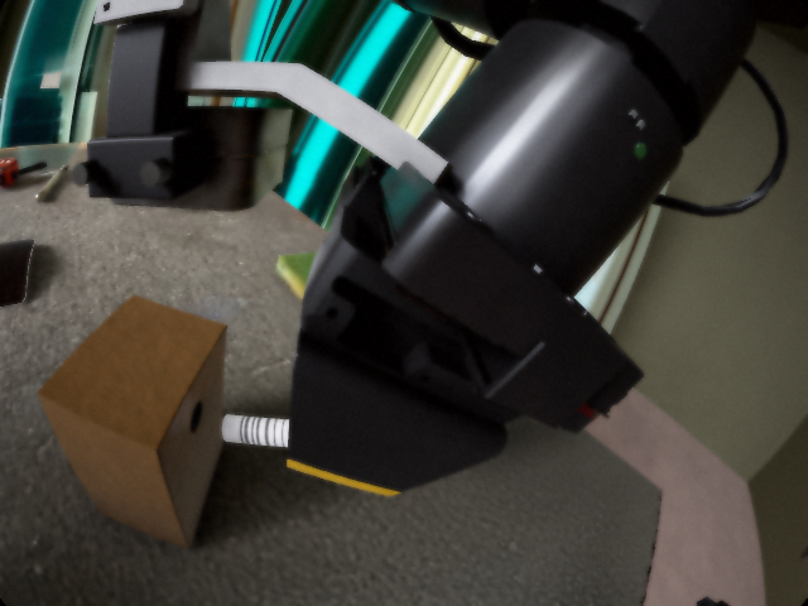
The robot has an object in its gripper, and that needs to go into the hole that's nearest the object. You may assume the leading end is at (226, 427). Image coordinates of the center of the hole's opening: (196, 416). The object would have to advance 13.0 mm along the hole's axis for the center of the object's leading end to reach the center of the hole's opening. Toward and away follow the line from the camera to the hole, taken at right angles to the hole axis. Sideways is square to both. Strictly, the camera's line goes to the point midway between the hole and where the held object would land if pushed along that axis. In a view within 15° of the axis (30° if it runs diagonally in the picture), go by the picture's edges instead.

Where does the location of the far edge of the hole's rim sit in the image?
(200, 418)
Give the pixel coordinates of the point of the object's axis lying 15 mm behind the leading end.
(262, 431)
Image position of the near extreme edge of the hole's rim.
(192, 415)
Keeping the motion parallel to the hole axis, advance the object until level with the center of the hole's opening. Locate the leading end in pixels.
(196, 418)
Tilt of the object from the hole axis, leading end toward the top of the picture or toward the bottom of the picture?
Down
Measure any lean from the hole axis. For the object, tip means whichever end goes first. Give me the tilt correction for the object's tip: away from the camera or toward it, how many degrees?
Toward the camera, 10°
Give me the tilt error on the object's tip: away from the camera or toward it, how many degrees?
Away from the camera, 10°
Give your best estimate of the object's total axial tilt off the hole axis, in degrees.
14
